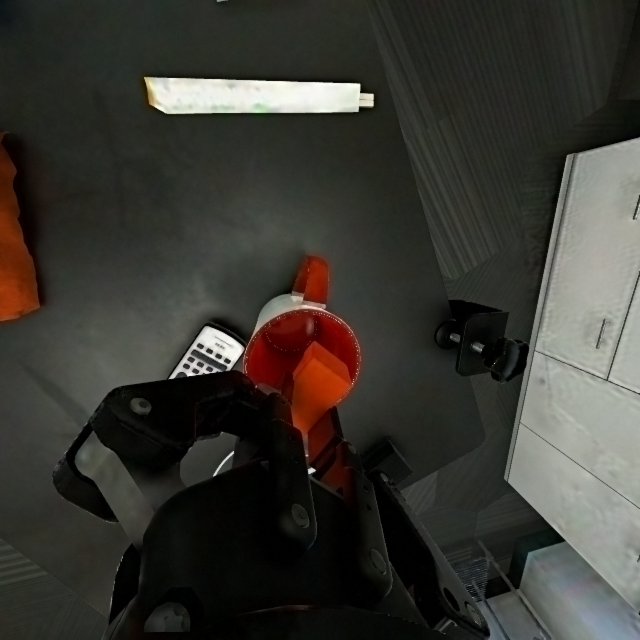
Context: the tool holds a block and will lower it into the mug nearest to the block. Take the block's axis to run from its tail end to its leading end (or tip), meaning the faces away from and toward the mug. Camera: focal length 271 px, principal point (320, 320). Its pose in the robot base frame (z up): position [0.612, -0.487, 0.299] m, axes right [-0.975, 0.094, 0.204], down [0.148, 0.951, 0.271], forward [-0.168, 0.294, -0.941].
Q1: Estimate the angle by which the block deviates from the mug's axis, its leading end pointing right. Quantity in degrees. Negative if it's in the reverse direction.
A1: 10

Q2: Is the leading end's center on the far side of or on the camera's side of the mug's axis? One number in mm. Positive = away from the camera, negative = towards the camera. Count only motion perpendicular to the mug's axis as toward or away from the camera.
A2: 3

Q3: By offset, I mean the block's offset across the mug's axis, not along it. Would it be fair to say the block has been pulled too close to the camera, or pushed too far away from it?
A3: pushed

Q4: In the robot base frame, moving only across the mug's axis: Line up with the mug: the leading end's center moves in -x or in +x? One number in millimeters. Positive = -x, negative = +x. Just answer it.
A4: 4

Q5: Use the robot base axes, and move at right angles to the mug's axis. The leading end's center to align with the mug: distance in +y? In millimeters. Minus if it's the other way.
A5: -4

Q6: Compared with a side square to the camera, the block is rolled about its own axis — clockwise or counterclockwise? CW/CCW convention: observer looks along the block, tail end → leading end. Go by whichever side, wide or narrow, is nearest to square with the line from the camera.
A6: clockwise

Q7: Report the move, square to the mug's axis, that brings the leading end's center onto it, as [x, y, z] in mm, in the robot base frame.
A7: [-4.1, -3.9, 0.0]

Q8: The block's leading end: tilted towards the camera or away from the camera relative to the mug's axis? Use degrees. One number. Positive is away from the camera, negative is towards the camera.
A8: 5

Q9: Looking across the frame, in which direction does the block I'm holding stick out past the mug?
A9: To the left.

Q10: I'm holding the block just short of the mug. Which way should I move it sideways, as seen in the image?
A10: Right.

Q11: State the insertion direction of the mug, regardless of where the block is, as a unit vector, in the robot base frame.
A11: [0.00, 0.00, -1.00]

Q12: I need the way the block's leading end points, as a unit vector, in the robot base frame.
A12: [-0.19, 0.06, -0.98]
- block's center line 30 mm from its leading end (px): (300, 408)
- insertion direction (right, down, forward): [-0.20, -0.27, 0.94]
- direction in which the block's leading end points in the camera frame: [-0.01, -0.24, 0.97]
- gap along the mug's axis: 19 mm
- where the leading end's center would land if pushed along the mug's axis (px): (299, 372)
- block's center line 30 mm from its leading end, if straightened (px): (310, 409)
